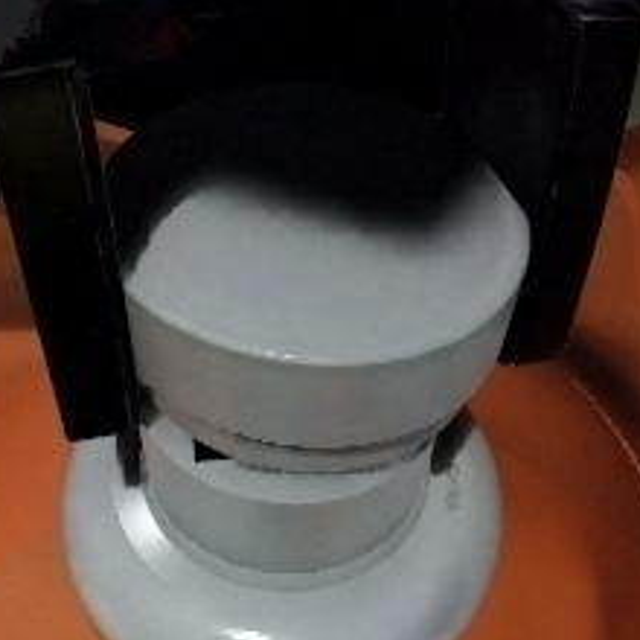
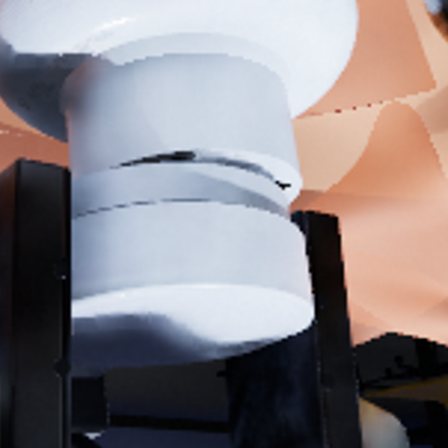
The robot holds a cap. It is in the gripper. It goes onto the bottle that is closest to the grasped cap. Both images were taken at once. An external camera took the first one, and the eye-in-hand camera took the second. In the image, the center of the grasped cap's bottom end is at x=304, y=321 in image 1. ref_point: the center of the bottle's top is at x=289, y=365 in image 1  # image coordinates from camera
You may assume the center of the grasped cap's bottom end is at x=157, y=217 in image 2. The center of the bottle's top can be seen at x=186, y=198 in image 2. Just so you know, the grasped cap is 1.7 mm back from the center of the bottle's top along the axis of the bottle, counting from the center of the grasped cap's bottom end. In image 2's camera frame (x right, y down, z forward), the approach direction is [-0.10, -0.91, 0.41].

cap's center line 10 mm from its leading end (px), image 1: x=309, y=247
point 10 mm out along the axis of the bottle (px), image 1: x=291, y=293
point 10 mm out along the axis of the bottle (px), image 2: x=194, y=267
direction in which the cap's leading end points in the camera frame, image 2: [-0.08, -0.90, 0.42]
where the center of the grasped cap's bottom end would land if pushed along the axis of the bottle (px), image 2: x=156, y=206
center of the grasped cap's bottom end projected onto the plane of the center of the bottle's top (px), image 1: x=303, y=332
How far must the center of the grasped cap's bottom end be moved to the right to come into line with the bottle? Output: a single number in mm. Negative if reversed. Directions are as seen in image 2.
+4
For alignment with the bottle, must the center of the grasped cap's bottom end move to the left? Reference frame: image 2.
no
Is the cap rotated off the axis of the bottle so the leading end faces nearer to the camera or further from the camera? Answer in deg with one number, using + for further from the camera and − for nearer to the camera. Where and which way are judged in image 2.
+0.9
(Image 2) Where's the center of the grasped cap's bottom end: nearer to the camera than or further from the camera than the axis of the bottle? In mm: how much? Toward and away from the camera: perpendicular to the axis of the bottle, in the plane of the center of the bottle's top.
2 mm further
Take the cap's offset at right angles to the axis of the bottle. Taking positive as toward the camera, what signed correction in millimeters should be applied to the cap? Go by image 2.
+2 mm
